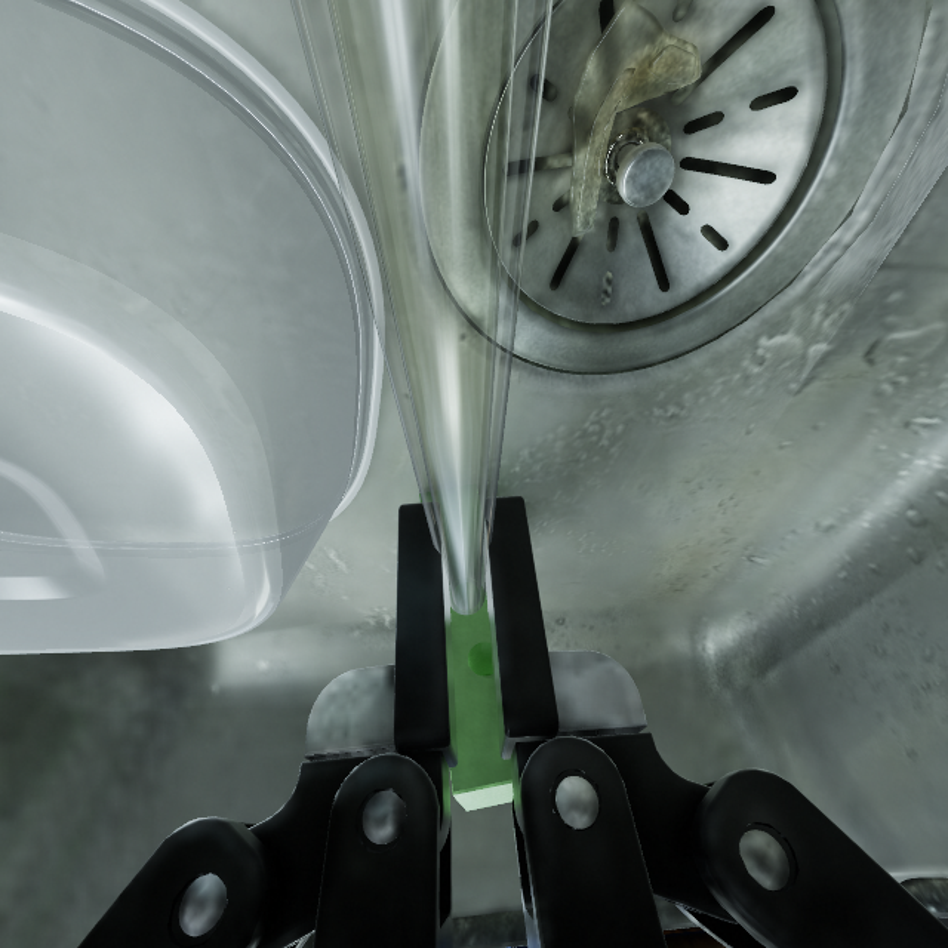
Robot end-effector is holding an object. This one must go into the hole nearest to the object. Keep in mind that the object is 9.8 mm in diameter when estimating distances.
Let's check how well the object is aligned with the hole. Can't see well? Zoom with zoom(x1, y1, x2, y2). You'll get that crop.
zoom(370, 500, 620, 750)
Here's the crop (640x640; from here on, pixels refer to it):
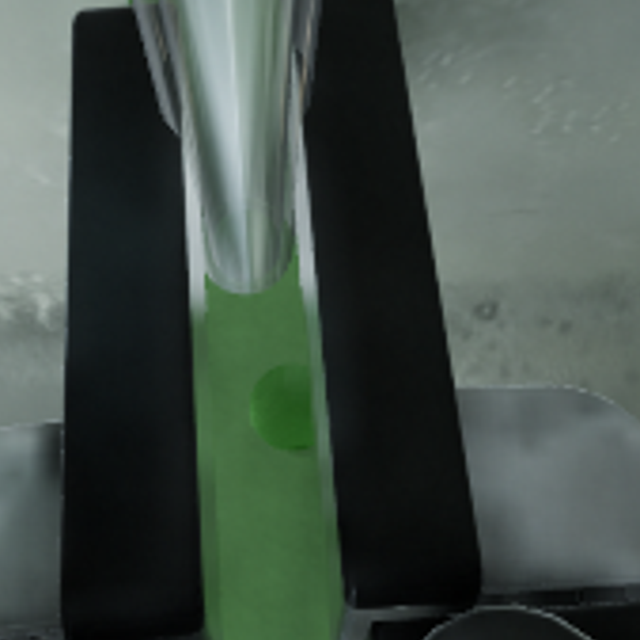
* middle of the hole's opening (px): (292, 406)
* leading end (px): (245, 245)
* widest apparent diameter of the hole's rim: 88 px
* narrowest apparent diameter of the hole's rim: 85 px
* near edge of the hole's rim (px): (300, 450)
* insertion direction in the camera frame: [0.07, 0.65, 0.76]
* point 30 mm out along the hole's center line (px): (276, 305)
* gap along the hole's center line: 0.0340 m
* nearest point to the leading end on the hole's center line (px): (273, 288)
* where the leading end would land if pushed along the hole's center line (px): (268, 368)

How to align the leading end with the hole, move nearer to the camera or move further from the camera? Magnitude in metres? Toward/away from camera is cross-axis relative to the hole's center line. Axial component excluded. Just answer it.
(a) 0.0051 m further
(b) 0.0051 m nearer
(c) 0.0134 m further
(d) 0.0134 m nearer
b

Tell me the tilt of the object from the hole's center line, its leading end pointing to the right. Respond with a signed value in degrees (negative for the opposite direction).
-2

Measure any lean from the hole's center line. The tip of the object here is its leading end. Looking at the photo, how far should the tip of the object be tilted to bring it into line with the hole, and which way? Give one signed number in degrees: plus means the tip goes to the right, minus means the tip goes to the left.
2°

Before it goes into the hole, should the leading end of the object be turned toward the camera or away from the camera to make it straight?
toward
